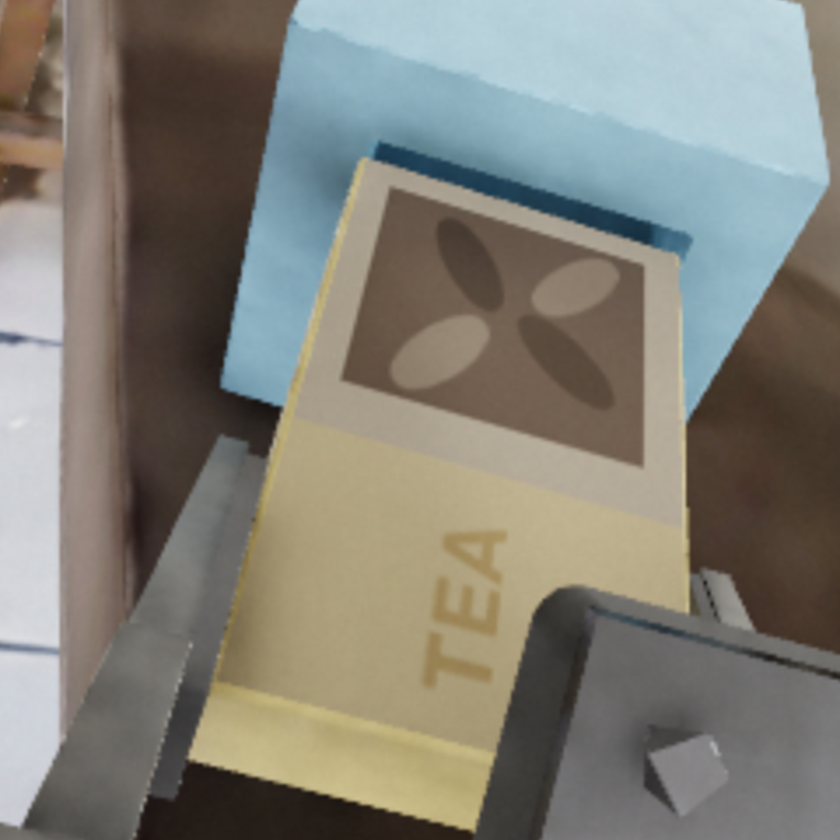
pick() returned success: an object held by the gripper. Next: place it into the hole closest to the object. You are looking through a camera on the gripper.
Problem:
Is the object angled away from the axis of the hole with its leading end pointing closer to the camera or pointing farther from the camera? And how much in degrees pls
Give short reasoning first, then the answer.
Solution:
Leading end at [504, 244]
50 mm back along its center line: [471, 489]
If it were straight, that would be at [461, 476]
The difference has a component of 11.8 px farther from the camera
At about 4.4 px/mm, that's 11.8 / 4.4 = 2.7 mm
Its back end leans asin(2.7 / 50) = 3° that way, so its leading end points closer to the camera
=> Closer, 3°
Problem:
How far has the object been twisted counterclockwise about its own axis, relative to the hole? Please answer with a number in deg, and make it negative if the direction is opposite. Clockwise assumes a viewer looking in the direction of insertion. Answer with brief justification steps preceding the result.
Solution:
Across its leading end, its midline runs from [347, 195] to [657, 291]
Matched to the hole, that would run from [345, 201] to [660, 286]
So it's rolled about 3° clockwise
=> -3
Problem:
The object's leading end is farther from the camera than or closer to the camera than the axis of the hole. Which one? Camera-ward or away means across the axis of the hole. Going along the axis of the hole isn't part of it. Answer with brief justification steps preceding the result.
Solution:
Leading end at [504, 244], hole at [515, 235]
Gap along the axis ≈ 7.7 mm
Pushed straight in, it lands at [510, 216]
Its miss has a component of 17.7 px closer to the camera
Scale that way ≈ 4.2 px/mm
Offset = 17.7 / 4.2 = 4.2 mm
=> Closer
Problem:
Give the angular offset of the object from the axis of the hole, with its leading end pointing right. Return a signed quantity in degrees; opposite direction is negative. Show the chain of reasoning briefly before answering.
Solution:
Leading end at [504, 244]
50 mm back along its center line: [471, 489]
If it were straight, that would be at [461, 476]
The difference has a component of 12.3 px right
At about 7.08 px/mm, that's 12.3 / 7.08 = 1.7 mm
Its back end leans asin(1.7 / 50) = 2° that way, so its leading end points left
=> -2
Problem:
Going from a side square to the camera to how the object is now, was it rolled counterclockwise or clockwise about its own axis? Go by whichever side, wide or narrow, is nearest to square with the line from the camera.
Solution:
Clockwise
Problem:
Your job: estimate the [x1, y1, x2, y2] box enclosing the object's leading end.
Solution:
[334, 152, 682, 328]
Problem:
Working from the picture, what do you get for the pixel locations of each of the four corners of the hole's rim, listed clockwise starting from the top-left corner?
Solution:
[369, 138], [697, 236], [650, 325], [344, 234]
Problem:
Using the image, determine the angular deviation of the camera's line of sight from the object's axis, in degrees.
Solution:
45°
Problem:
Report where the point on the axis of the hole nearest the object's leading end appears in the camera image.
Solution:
[510, 263]
